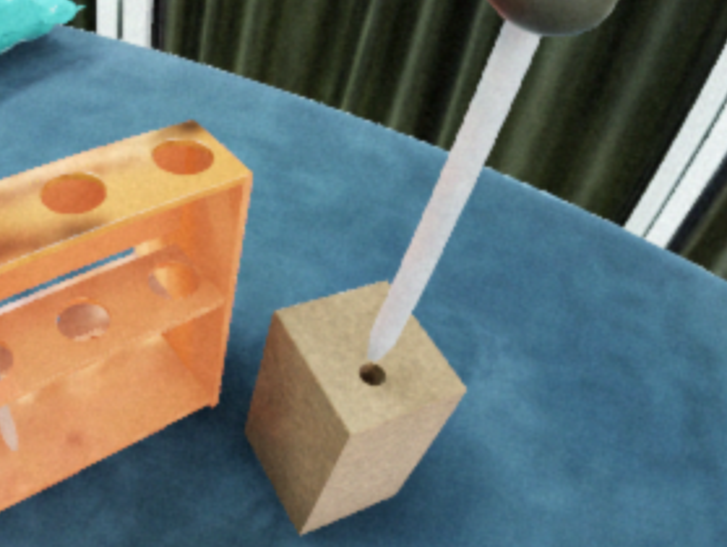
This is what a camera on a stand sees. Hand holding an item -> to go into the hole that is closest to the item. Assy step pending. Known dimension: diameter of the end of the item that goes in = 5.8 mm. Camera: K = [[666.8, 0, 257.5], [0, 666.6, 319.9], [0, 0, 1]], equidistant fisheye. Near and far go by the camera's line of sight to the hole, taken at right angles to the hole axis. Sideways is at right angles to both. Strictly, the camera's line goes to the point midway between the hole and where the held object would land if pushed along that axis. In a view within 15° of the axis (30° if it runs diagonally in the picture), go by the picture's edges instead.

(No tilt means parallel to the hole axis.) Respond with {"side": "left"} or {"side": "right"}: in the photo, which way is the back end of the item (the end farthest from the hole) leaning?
{"side": "right"}
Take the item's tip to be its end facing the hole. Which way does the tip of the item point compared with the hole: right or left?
Left
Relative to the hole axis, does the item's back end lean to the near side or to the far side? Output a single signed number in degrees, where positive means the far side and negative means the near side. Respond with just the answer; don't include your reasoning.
1
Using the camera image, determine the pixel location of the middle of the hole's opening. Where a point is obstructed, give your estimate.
(372, 374)
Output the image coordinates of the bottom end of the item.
(373, 356)
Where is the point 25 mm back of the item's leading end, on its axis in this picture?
(413, 274)
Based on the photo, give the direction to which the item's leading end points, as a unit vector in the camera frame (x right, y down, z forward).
[-0.17, 0.65, 0.74]
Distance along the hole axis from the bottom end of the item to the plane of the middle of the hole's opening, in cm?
0.61 cm
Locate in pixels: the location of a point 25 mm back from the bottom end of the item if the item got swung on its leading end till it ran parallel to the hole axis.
(409, 275)
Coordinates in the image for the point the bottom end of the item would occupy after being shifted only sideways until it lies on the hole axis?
(380, 357)
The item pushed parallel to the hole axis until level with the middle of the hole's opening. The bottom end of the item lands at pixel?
(365, 373)
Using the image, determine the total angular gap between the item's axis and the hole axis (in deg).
2 deg
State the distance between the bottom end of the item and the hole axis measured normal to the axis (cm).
0.15 cm
